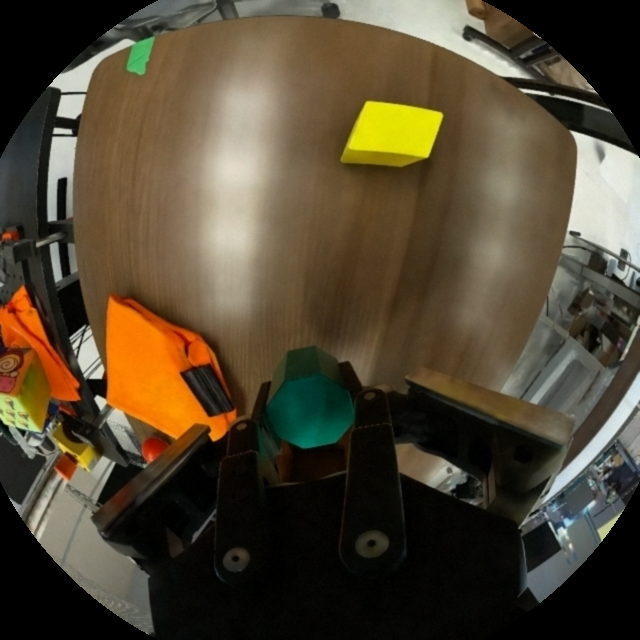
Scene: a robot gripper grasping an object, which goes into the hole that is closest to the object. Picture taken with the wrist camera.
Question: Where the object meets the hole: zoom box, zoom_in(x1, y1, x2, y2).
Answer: zoom_in(220, 320, 440, 540)
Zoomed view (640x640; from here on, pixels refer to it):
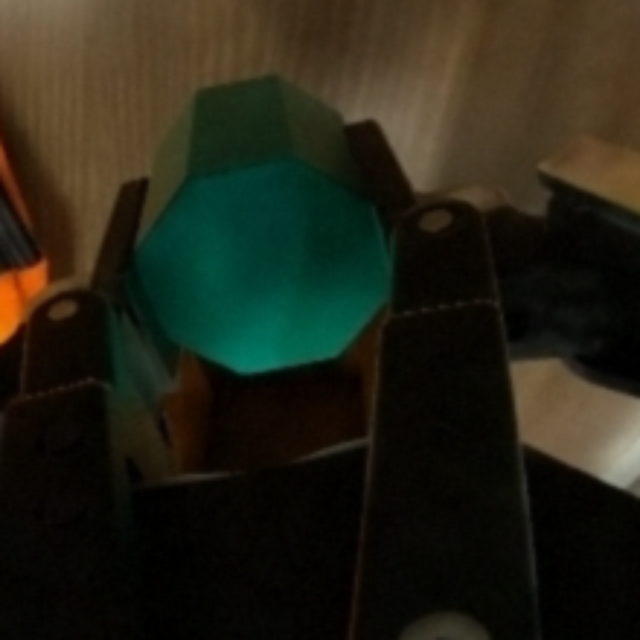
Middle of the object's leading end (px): [281, 299]
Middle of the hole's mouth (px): [271, 415]
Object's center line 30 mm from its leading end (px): [247, 157]
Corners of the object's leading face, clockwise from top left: [231, 253], [317, 235], [346, 356], [234, 378]
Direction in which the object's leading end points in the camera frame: [0.19, 0.96, 0.22]
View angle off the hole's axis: 32 deg
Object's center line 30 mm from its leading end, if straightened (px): [247, 182]
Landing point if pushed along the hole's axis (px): [313, 403]
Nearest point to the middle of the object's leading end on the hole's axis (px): [231, 312]
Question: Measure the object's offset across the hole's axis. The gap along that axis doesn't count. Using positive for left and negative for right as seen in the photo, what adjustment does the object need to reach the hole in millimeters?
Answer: +10 mm
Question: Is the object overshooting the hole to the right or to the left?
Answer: right
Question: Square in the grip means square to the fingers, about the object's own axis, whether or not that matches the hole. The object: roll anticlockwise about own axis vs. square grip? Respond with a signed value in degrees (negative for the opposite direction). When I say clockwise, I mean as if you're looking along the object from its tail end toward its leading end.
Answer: +1
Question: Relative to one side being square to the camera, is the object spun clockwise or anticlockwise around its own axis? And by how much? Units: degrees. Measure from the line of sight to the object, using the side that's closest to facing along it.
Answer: Clockwise, 4 deg
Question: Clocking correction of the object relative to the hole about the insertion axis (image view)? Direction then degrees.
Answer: CW 8 deg
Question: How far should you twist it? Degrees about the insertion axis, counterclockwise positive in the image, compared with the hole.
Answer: -8
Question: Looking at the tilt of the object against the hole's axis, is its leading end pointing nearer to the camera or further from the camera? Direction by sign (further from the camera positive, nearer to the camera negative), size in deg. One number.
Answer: -14
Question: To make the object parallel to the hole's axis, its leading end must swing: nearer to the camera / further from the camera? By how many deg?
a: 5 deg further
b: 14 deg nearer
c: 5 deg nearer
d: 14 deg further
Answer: d
